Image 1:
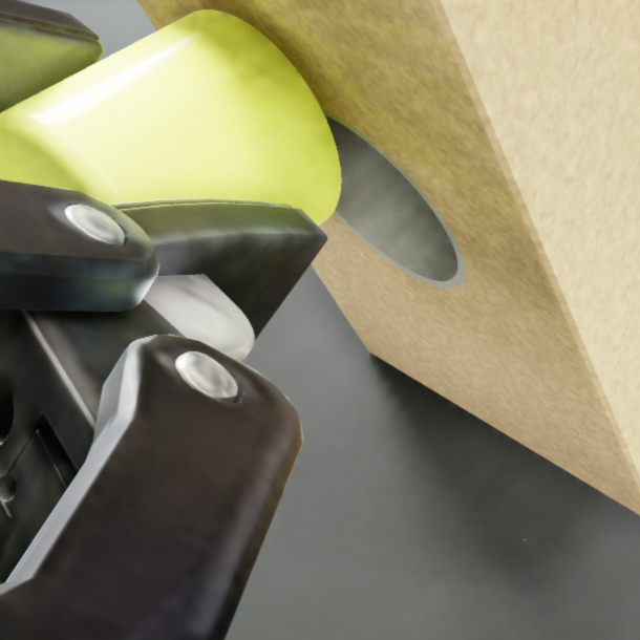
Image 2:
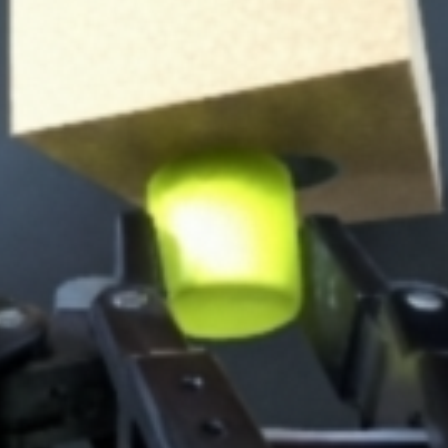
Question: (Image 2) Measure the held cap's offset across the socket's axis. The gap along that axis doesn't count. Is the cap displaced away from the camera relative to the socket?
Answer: No

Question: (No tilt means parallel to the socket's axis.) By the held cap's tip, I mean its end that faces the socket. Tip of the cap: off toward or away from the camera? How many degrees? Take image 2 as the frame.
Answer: Away, 17°

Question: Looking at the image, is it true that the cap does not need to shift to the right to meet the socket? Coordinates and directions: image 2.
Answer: No

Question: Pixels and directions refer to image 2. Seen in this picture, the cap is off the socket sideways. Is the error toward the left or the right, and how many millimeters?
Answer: Toward the left, 10.7 mm

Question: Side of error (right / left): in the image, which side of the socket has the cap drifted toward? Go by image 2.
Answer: Left
